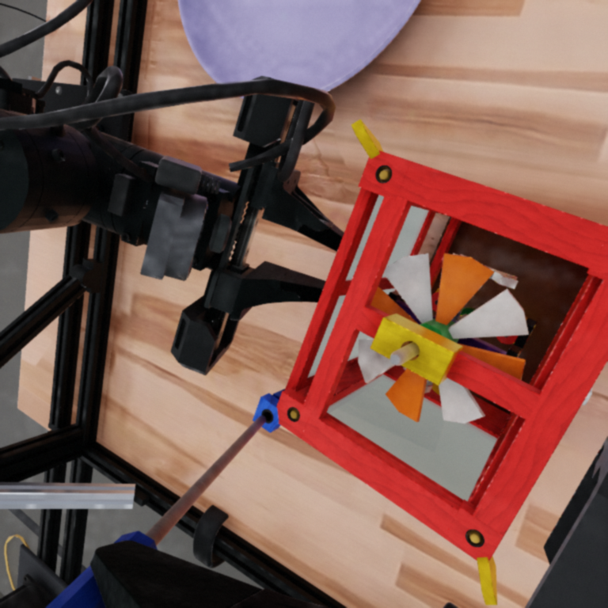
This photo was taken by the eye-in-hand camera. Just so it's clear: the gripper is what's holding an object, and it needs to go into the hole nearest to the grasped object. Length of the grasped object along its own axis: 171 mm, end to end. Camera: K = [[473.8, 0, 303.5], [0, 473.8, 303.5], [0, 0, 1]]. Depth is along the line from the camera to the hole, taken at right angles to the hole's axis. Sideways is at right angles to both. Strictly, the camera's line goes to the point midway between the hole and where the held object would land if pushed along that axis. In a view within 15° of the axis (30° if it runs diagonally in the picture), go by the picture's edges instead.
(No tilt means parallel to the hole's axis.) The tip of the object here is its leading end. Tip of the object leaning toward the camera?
No
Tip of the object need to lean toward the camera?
Yes
